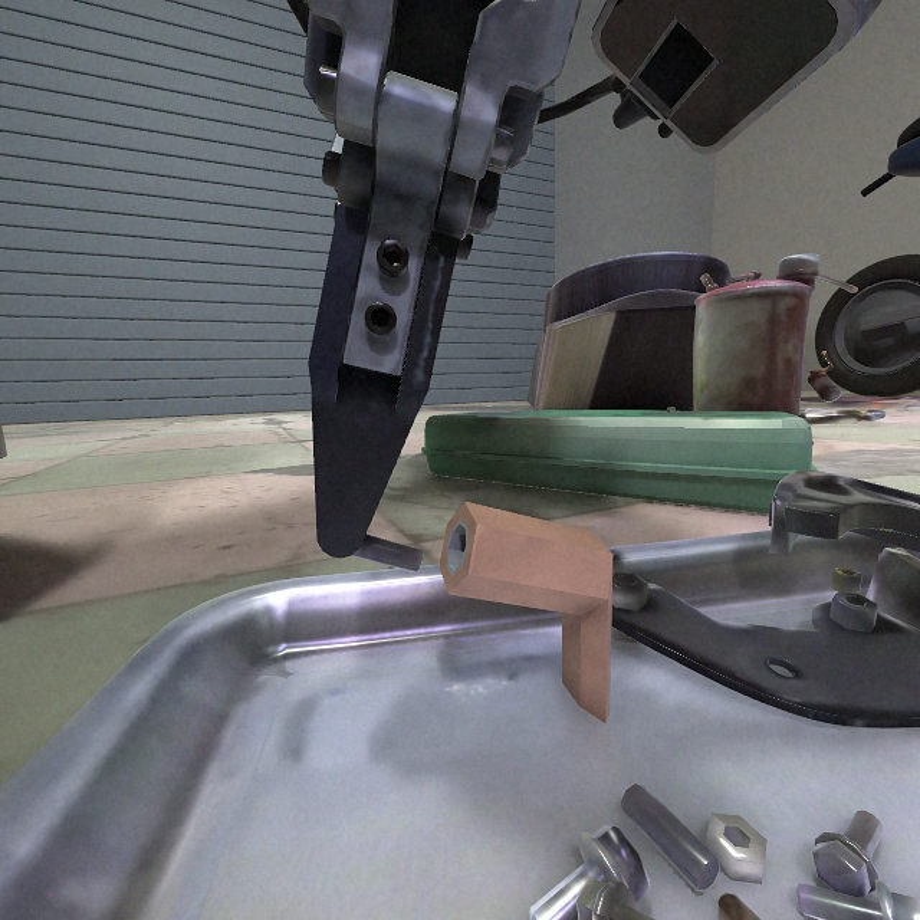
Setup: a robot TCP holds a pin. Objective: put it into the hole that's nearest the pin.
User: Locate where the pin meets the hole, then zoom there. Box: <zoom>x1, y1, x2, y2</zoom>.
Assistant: <zoom>320, 480, 480, 640</zoom>
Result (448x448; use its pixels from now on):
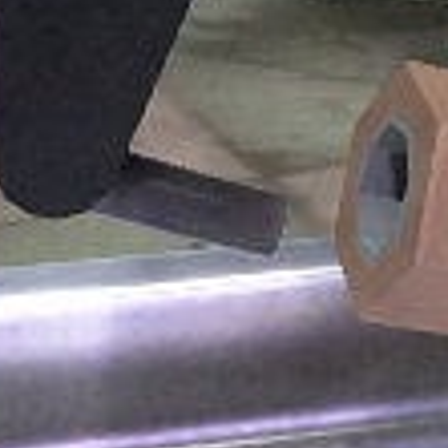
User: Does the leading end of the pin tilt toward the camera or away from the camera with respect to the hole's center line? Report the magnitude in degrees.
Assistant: toward, 0.9°
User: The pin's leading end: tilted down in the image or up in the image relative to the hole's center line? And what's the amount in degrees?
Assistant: down, 4.5°
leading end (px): (276, 228)
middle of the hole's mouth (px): (382, 187)
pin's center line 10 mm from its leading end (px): (149, 193)
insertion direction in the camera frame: [0.91, 0.25, 0.34]
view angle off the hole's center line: 68.0°
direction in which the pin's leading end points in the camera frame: [0.90, 0.32, 0.31]
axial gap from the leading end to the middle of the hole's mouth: 7.1 mm
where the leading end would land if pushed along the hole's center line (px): (362, 243)
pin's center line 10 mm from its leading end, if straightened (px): (147, 204)
